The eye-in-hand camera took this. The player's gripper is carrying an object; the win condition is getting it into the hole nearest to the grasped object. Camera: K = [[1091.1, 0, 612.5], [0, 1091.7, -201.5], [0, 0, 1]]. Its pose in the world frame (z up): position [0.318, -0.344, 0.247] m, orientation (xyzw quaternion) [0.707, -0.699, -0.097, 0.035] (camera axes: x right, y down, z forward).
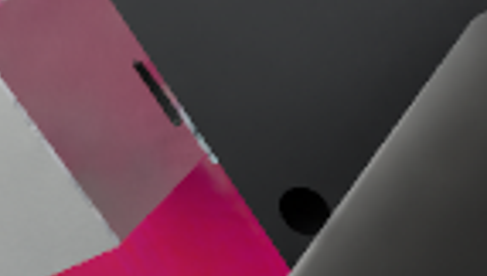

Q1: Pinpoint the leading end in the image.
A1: x=192, y=133

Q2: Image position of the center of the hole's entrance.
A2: x=156, y=92

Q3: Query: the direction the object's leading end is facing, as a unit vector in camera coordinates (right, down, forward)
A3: [-0.81, 0.41, 0.42]

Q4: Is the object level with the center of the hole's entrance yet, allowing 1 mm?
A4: No

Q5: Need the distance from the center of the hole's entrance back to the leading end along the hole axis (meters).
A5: 0.007

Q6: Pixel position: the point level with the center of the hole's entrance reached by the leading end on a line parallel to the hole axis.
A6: x=169, y=144

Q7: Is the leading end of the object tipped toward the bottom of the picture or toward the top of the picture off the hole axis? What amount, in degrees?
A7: 1° up

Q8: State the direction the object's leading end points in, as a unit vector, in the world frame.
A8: [-0.49, 0.83, -0.26]

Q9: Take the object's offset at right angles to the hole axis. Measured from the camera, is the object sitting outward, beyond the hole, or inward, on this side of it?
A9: Inward

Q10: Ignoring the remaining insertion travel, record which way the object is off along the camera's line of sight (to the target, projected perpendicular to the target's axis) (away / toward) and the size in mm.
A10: Toward, 2 mm

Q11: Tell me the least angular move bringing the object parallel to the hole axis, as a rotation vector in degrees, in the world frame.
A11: [3, 2, 1]

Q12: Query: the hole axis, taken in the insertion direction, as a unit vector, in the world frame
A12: [-0.50, 0.84, -0.20]
